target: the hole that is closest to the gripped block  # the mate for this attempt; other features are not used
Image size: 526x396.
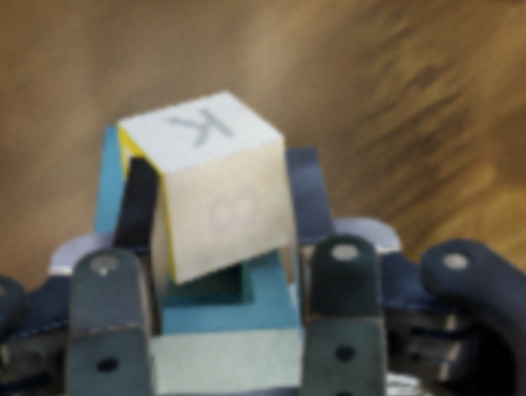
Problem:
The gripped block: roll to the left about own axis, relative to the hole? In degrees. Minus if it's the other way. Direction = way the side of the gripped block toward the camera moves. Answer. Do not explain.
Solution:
-22
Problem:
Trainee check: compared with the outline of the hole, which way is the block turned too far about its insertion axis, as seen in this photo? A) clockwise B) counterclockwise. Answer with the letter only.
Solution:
B
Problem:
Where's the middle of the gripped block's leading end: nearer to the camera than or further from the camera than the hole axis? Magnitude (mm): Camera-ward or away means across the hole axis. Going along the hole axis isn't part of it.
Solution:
Further, 8.9 mm
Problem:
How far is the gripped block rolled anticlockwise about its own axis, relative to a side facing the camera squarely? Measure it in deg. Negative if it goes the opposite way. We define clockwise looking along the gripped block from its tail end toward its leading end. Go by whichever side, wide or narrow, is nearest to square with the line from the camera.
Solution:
23
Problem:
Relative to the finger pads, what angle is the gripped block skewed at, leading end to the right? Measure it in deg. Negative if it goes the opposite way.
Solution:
0
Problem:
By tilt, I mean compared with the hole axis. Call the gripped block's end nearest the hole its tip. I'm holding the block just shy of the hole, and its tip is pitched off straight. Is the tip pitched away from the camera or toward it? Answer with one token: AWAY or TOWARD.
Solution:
AWAY
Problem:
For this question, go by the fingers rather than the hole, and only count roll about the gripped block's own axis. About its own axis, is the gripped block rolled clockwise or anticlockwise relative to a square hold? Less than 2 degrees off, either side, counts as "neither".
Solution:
Anticlockwise
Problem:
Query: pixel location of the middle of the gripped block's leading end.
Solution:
(208, 235)
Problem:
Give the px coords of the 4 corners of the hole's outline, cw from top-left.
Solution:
(120, 238), (243, 234), (256, 303), (116, 310)
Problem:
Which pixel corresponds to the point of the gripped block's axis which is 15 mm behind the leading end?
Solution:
(203, 182)
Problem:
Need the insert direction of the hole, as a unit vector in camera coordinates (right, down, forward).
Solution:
[-0.03, 0.92, 0.40]
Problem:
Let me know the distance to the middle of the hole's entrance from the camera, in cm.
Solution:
20.6 cm
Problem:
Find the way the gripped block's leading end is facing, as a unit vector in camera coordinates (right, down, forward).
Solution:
[0.05, 0.89, 0.46]
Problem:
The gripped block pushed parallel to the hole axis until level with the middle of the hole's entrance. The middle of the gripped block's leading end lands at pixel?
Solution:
(208, 249)
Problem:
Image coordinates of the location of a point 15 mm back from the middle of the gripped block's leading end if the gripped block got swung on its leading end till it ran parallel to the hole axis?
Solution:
(208, 180)
